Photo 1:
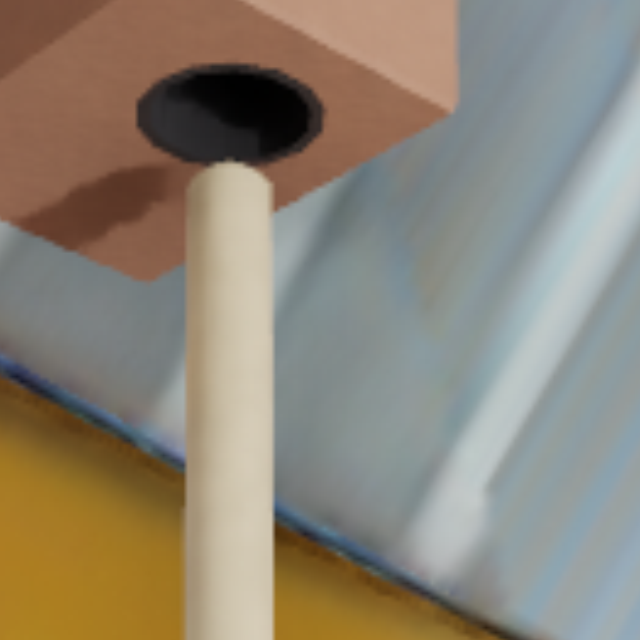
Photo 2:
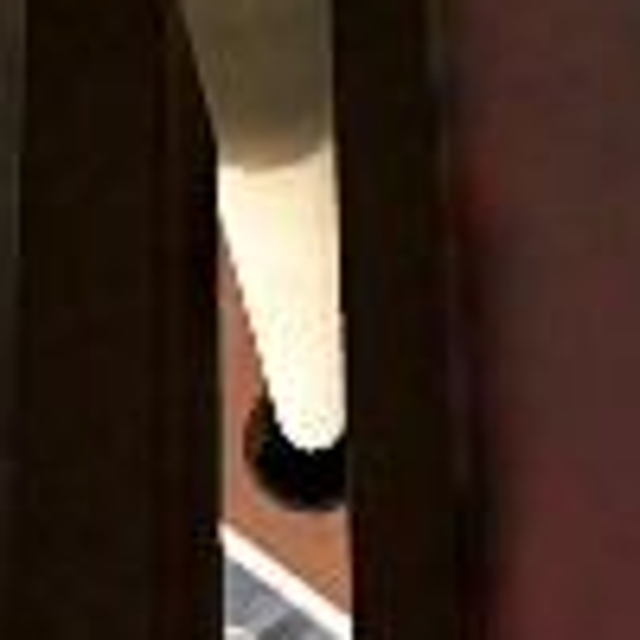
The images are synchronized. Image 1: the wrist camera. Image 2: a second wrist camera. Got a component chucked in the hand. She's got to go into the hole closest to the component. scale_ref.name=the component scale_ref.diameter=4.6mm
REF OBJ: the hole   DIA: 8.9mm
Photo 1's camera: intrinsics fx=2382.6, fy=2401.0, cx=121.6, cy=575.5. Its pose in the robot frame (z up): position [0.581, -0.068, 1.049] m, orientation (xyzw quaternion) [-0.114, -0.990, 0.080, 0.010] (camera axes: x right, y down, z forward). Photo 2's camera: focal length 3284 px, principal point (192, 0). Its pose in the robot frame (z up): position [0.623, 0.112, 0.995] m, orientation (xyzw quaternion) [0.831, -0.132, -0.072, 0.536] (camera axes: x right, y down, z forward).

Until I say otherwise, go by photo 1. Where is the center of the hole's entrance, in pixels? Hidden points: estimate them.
(230, 117)
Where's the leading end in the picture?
(229, 174)
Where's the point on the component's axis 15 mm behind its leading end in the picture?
(228, 422)
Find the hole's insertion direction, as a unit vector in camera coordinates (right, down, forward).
[0.04, -0.93, 0.37]
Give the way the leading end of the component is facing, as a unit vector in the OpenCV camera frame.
[0.02, -0.93, 0.38]
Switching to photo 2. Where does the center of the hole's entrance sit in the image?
(313, 442)
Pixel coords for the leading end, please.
(312, 418)
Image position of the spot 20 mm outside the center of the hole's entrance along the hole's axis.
(318, 419)
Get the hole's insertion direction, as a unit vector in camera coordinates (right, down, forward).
[0.02, 0.21, 0.98]
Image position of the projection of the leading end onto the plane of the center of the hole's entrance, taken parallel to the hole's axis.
(311, 421)
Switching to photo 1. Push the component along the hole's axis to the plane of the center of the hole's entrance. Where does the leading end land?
(230, 133)
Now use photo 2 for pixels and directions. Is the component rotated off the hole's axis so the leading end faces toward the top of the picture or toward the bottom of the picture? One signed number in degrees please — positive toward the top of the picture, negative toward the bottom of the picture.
1
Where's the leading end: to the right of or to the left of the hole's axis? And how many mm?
0 mm
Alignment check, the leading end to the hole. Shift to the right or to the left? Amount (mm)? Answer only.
0 mm
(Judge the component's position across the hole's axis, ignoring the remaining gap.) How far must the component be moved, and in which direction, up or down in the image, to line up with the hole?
2 mm down
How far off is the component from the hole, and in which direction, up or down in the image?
2 mm up
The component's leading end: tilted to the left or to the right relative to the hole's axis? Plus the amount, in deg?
1° right
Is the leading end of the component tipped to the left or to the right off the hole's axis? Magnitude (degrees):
1° right
